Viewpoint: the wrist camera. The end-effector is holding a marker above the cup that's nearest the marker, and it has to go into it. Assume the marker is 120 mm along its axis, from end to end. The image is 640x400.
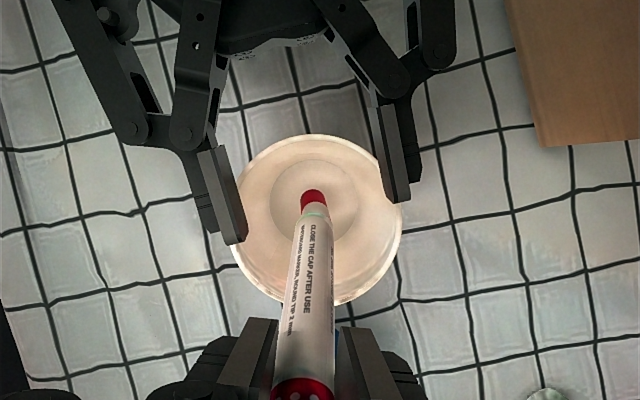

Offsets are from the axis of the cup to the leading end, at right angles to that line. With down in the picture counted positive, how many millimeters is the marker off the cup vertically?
-4.7 mm
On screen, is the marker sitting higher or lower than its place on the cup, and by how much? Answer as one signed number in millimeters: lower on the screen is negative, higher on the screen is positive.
+4.7 mm
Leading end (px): (315, 213)
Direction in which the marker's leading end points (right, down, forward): [0.03, -0.43, 0.90]
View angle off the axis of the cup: 8 degrees
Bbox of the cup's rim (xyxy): [233, 142, 395, 302]
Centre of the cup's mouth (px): (314, 223)
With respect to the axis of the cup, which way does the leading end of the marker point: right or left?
Right
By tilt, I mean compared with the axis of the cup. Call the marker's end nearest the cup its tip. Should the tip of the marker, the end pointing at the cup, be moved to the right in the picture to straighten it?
No
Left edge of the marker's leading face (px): (302, 213)
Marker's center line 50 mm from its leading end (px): (310, 285)
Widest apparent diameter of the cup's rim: 164 px
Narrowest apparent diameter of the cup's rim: 160 px
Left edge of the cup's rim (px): (232, 223)
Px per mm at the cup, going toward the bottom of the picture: 2.3
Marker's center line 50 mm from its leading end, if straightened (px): (316, 232)
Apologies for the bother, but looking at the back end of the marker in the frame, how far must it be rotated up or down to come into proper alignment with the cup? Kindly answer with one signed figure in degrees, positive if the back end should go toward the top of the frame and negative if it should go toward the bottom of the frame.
+20°
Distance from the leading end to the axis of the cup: 4.7 mm
